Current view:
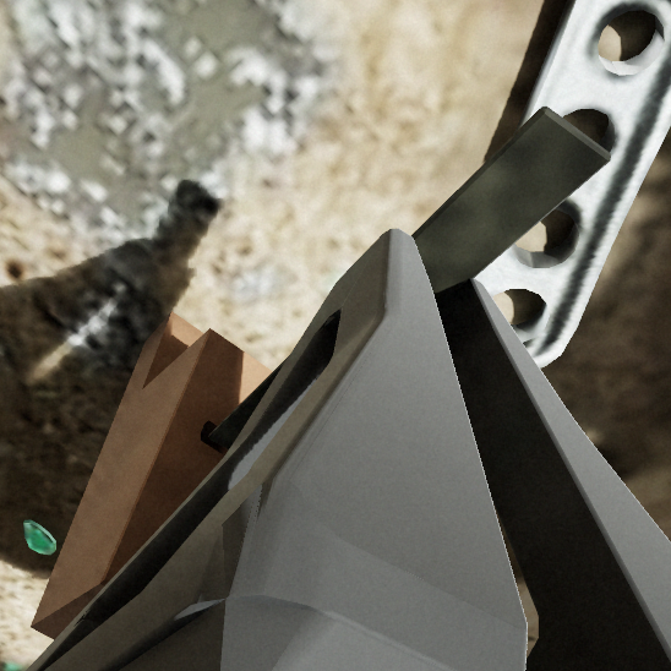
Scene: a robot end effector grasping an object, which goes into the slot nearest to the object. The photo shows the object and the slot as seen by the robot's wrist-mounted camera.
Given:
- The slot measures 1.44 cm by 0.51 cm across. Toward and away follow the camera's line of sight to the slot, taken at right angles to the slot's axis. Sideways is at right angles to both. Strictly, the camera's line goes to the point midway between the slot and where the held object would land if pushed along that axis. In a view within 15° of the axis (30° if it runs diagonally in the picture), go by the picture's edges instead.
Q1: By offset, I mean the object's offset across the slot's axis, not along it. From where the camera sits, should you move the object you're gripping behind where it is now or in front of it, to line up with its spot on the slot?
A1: Behind

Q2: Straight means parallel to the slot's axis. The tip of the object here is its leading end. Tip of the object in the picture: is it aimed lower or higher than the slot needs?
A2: lower

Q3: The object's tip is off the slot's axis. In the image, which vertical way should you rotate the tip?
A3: Up
